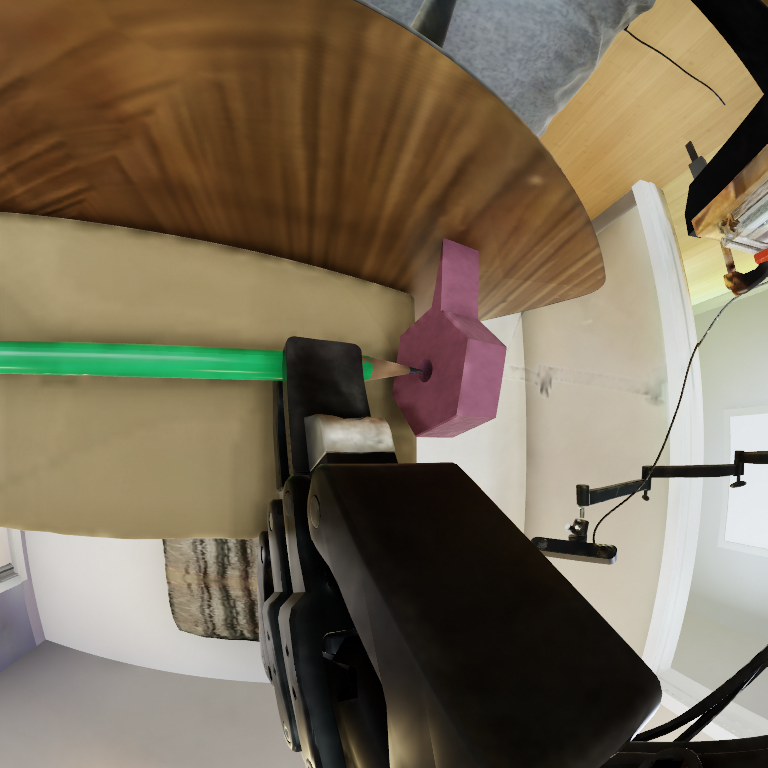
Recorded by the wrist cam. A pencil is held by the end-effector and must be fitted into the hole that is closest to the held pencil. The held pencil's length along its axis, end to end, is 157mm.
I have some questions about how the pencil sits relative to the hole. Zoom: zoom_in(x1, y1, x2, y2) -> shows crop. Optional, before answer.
zoom_in(340, 320, 440, 420)
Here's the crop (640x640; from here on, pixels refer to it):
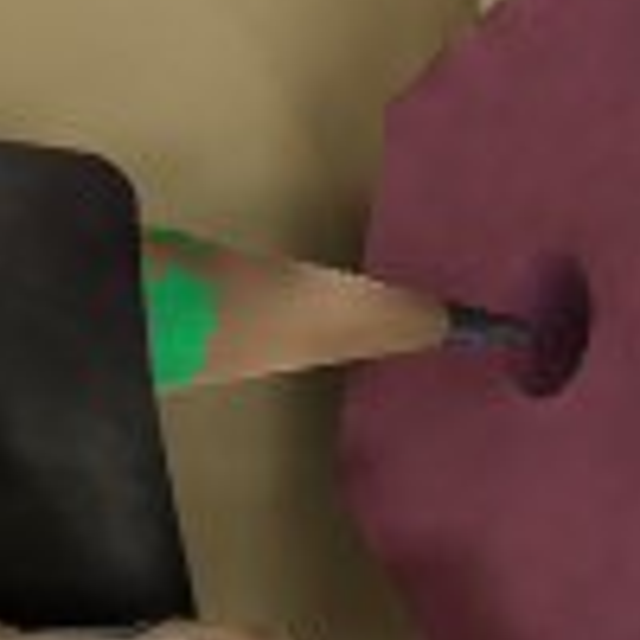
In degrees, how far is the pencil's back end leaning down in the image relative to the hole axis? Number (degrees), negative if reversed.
4
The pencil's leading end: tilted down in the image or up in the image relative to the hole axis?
up
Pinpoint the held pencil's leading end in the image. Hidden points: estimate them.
x=527, y=326
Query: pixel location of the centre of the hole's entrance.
x=545, y=323
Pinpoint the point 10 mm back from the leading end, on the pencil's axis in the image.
x=369, y=318
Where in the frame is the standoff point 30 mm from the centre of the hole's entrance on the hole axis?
x=28, y=255
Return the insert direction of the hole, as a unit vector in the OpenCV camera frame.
[0.87, 0.09, 0.48]
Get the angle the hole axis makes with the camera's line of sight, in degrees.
55
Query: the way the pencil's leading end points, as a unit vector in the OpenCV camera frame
[0.86, 0.02, 0.51]
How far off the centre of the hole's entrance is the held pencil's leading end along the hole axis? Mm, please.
1.4 mm
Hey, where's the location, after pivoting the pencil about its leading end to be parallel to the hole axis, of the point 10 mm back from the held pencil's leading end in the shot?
x=366, y=305
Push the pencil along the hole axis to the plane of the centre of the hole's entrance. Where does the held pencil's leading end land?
x=548, y=329
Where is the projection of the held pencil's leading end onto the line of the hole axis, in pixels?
x=524, y=320
